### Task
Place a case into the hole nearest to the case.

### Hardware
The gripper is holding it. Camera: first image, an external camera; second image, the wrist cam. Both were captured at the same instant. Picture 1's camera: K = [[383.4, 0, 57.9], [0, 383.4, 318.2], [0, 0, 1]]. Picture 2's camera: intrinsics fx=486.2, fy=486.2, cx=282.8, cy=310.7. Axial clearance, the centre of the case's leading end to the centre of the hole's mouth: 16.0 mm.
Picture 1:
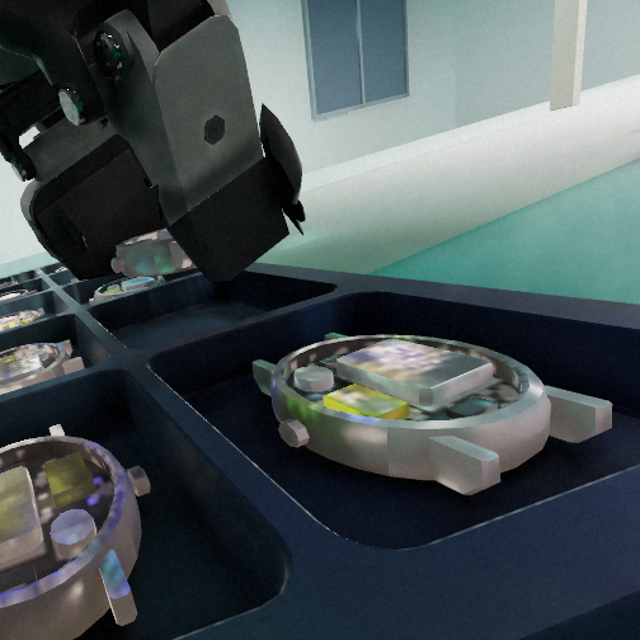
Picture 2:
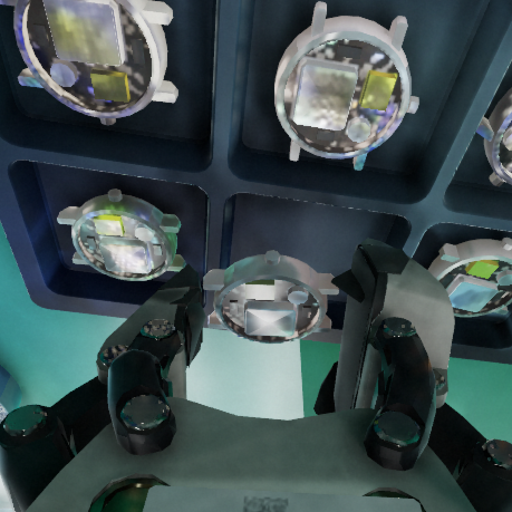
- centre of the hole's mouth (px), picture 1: [189, 300]
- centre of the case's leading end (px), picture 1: [181, 262]
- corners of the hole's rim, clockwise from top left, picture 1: [84, 308], [222, 267], [347, 286], [133, 353]
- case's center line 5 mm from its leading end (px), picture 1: [178, 246]
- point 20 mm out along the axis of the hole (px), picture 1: [178, 243]
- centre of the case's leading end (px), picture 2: [271, 290]
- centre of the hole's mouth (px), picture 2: [304, 271]
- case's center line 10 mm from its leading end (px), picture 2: [270, 313]
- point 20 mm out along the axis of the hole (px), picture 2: [304, 314]
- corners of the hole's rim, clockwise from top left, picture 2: [226, 190], [416, 218], [362, 331], [216, 313]
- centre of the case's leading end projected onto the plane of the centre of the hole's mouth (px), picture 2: [273, 256]
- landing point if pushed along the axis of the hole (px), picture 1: [190, 311]
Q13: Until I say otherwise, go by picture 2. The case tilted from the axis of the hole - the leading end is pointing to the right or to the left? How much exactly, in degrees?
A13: left, 1 deg
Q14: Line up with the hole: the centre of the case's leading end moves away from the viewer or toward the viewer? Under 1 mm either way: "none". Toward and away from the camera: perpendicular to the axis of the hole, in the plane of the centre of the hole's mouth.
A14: away
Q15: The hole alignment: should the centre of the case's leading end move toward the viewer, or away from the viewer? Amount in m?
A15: away, 0.007 m
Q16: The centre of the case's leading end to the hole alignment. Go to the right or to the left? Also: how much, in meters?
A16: right, 0.012 m
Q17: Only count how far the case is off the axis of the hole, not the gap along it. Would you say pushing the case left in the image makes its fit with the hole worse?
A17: Yes
